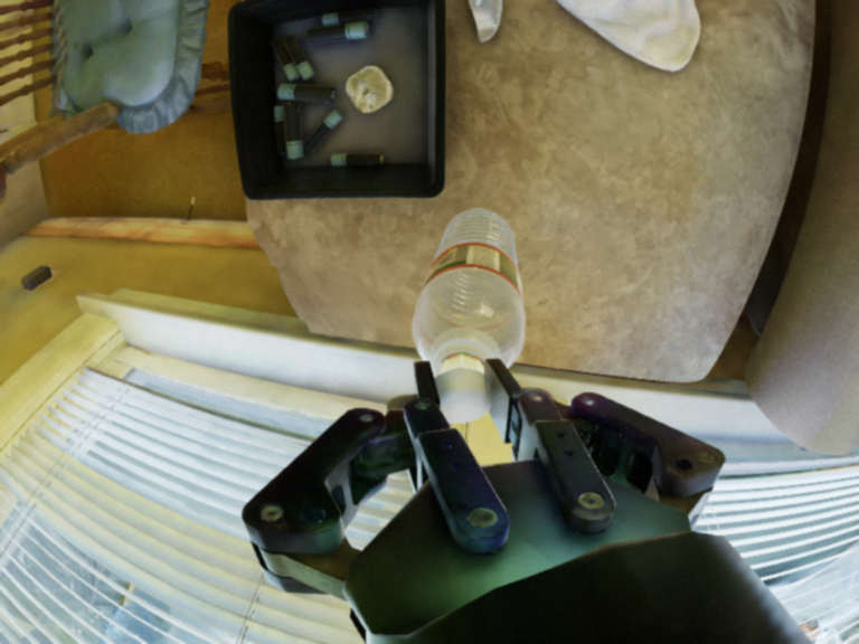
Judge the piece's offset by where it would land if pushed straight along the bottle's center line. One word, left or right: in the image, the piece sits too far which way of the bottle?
left
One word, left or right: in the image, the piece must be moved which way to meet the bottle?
right
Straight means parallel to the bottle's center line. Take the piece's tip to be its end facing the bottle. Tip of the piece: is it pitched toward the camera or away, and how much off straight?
Toward, 11°
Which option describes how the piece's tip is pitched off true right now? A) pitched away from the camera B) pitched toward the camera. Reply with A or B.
B
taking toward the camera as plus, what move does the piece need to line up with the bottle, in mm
-3.3 mm
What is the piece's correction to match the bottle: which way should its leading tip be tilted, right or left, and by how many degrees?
Right, 14 degrees
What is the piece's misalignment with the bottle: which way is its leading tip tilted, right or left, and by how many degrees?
Left, 14 degrees
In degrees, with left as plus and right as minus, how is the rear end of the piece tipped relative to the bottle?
-14°
